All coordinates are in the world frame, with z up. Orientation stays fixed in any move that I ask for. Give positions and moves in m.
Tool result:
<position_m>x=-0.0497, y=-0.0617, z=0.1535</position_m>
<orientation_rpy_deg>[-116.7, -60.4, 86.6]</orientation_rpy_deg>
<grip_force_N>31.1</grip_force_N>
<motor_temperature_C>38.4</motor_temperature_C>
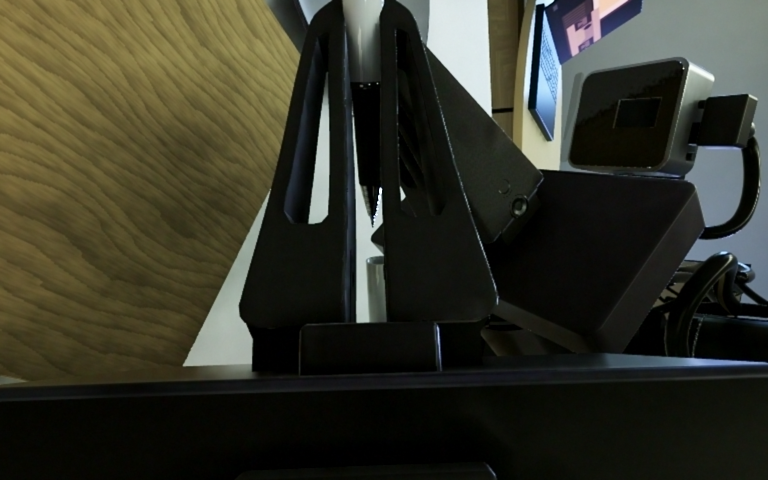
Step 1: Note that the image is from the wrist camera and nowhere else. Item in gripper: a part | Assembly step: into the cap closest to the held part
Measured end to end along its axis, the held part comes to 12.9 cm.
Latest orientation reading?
[-116.7, -60.4, 86.6]
